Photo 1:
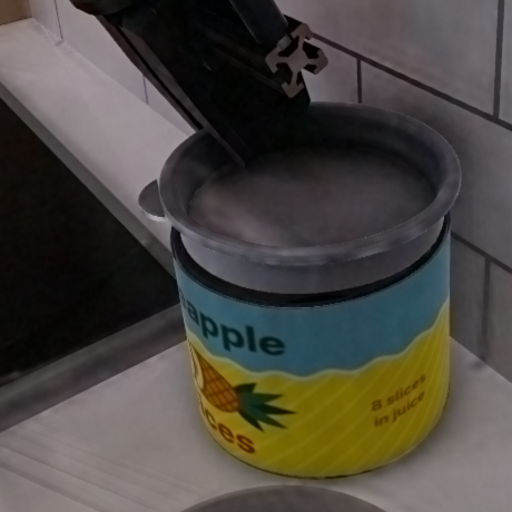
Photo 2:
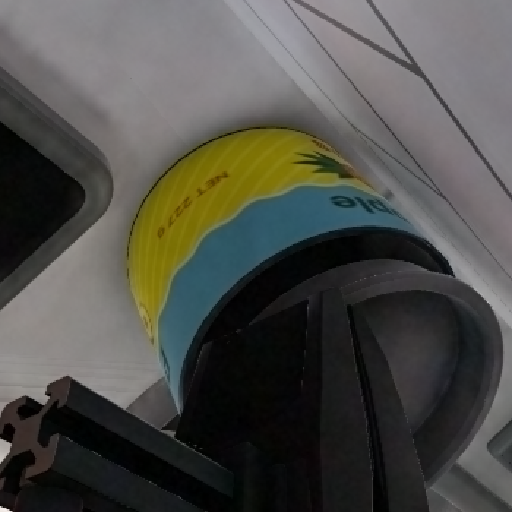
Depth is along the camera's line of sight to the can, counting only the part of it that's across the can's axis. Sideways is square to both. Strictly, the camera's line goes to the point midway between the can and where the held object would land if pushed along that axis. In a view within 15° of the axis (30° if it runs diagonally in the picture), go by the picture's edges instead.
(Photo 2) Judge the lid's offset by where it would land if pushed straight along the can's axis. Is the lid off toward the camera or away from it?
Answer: away
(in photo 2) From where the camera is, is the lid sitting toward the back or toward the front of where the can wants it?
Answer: back
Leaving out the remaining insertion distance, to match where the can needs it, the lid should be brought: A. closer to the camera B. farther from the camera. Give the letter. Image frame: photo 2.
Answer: A
